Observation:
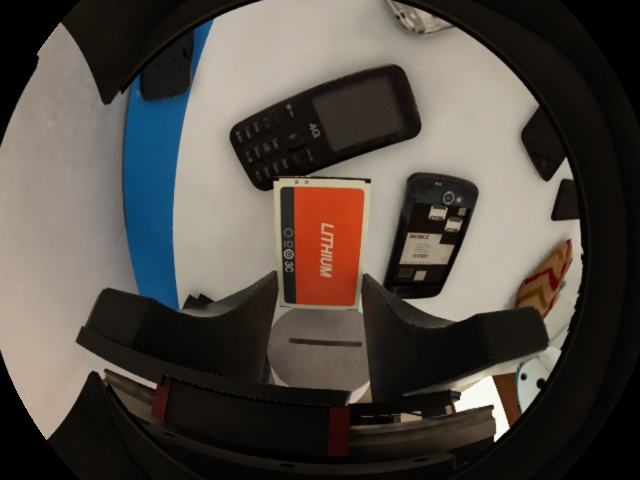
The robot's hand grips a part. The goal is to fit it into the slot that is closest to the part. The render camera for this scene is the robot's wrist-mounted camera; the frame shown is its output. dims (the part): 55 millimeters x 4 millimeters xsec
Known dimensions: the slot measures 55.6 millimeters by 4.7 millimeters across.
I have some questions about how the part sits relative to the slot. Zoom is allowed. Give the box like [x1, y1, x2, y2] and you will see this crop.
[210, 140, 440, 370]
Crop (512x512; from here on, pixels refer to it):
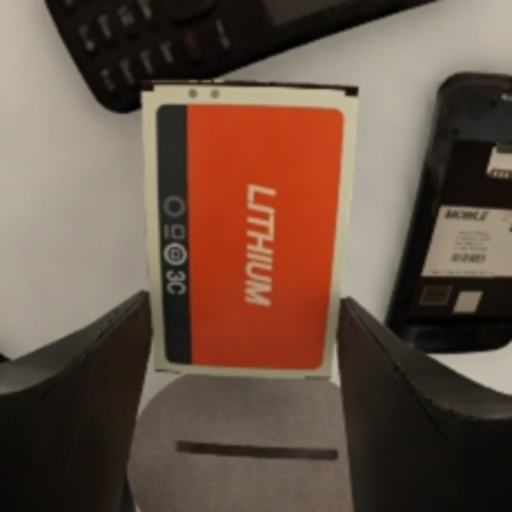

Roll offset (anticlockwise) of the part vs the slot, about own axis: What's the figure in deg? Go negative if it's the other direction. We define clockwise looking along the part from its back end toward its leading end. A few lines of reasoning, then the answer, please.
Across its leading end, its midline runs from [157, 367] to [328, 375]
Matched to the slot, that would run from [157, 368] to [328, 374]
So it's rolled about 0°
Final answer: 0

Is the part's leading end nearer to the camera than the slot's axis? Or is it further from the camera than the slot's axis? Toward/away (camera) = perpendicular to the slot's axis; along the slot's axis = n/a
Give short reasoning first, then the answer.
Leading end at [242, 372], slot at [256, 452]
Gap along the axis ≈ 29.6 mm
Pushed straight in, it lands at [239, 426]
Its miss has a component of 23.8 px further from the camera
Scale that way ≈ 2.36 px/mm
Offset = 23.8 / 2.36 = 10.1 mm
Final answer: further

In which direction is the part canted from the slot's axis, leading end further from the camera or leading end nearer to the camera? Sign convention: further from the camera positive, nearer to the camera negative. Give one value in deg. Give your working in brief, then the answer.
Leading end at [242, 372]
50 mm back along its center line: [246, 220]
If it were straight, that would be at [250, 240]
The difference has a component of 23.8 px further from the camera
At about 2.13 px/mm, that's 23.8 / 2.13 = 11.2 mm
Its back end leans asin(11.2 / 50) = 13° that way, so its leading end points nearer to the camera
Final answer: -13

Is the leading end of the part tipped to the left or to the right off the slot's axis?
right

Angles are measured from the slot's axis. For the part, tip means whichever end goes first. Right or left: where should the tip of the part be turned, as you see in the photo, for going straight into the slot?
left
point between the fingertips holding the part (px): [244, 289]
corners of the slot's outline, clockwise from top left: [175, 440], [337, 448], [338, 460], [173, 451]
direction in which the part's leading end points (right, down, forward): [-0.02, 0.94, 0.34]
